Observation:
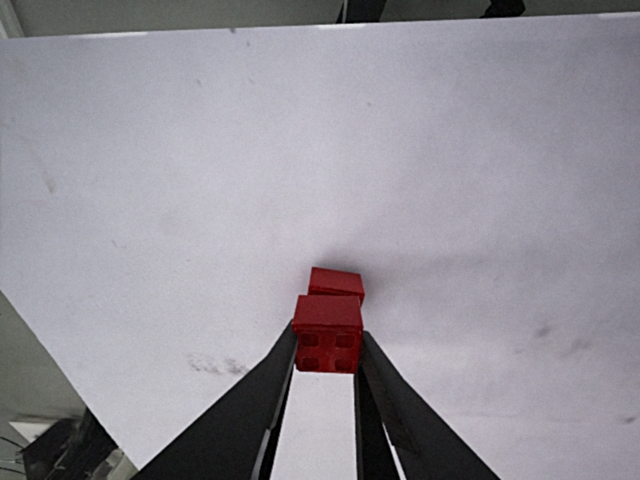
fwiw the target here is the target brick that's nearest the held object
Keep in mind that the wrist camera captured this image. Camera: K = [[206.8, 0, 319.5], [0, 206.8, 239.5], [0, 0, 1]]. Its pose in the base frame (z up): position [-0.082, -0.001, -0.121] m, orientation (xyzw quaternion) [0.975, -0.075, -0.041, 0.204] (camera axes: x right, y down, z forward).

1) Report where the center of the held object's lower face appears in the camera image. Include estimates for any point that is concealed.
(327, 318)

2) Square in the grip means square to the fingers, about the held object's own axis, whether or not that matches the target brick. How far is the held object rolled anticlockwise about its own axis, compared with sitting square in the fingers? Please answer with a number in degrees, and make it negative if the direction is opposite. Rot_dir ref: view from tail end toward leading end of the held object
9

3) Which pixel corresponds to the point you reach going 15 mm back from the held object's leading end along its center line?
(327, 341)

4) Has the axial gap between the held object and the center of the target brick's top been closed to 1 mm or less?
No

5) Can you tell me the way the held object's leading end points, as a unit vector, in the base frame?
[0.00, 0.01, -1.00]

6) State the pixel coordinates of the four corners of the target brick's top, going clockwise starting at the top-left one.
(310, 289), (363, 297), (352, 335), (303, 328)

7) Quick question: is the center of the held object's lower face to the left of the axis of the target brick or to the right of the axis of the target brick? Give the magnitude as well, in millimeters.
2.4 mm left

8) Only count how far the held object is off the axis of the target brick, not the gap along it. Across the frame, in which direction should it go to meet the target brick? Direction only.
right

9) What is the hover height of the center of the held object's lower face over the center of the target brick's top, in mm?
3.4

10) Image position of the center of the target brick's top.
(332, 313)

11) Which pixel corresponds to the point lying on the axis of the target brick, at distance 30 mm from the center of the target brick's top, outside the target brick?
(332, 365)

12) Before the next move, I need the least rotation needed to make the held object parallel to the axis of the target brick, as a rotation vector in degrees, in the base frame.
[0, 0, 0]

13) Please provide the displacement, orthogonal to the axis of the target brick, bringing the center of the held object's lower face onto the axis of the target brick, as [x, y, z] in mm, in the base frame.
[2.4, -0.4, 0.0]

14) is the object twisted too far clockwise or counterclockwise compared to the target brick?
counterclockwise

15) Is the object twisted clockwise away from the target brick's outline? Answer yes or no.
No

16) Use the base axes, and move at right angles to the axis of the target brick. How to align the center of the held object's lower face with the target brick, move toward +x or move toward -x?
+x

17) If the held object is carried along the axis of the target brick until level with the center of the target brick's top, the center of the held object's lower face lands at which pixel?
(327, 313)

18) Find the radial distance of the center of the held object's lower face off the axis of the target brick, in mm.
2.4
